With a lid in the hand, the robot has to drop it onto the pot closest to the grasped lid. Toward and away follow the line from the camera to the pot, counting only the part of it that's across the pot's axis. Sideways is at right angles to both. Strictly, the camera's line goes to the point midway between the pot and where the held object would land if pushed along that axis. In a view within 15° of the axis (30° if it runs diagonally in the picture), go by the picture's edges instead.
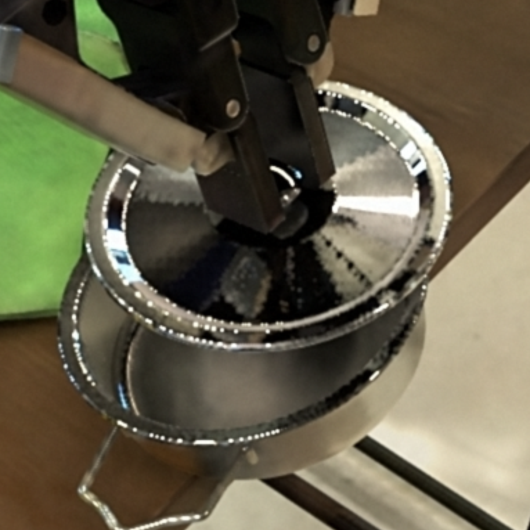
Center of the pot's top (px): (245, 284)
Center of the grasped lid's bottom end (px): (274, 209)
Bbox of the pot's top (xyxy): [57, 151, 426, 443]
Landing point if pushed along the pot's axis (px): (278, 221)
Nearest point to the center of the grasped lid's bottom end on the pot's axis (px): (239, 272)

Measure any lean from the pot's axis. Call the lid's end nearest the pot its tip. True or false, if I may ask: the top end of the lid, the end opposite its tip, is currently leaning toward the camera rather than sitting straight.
True

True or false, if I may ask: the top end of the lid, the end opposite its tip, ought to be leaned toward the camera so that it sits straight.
False

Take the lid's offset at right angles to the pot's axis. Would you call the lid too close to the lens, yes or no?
No

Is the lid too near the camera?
No

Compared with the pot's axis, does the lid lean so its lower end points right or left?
Left
